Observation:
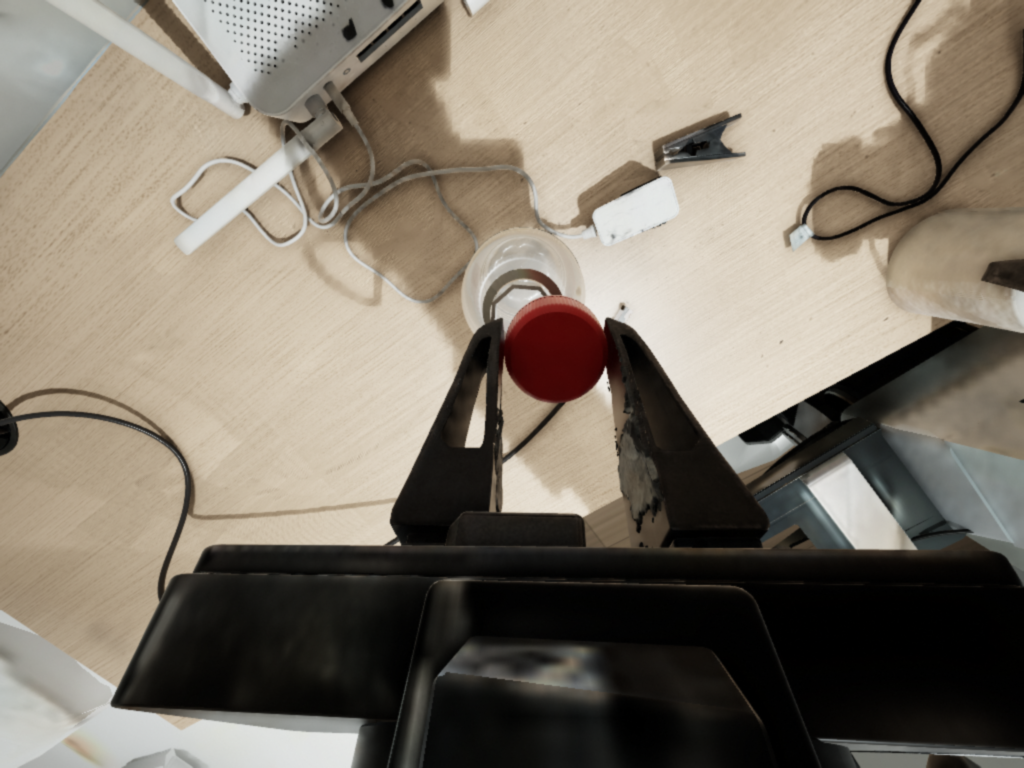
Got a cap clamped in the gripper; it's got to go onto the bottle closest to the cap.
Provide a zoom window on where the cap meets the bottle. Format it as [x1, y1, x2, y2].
[490, 240, 670, 420]
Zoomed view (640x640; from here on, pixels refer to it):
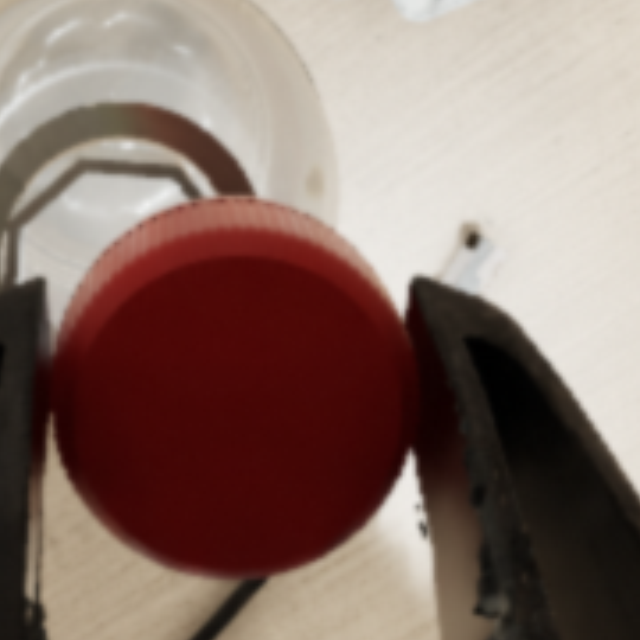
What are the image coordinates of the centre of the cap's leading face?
x=226, y=366
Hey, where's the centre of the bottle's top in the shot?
x=119, y=280
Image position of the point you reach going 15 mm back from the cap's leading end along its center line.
x=234, y=412
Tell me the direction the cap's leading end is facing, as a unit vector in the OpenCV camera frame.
[0.05, -0.35, 0.94]
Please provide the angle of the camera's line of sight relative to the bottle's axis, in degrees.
10.6 degrees
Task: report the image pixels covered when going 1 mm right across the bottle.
9.7
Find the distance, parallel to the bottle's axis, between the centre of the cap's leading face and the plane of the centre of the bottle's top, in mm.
Hard to tell from nearly end-on: probably 7 to 22 mm. A side view would settle it.
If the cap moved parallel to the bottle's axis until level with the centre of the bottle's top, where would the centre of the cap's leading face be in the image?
x=212, y=322
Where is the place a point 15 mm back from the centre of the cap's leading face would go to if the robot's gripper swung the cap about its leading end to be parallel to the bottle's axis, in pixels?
x=240, y=412
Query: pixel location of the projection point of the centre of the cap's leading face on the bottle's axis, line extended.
x=120, y=319
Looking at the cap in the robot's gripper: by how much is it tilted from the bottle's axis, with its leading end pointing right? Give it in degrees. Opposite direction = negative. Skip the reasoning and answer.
1.7
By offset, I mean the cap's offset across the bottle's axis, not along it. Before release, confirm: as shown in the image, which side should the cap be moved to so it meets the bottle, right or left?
Left
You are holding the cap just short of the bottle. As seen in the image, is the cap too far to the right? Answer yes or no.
Yes
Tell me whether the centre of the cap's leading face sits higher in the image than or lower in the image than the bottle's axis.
Lower
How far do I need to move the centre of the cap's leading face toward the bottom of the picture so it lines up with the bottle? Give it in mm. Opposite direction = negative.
-4.3
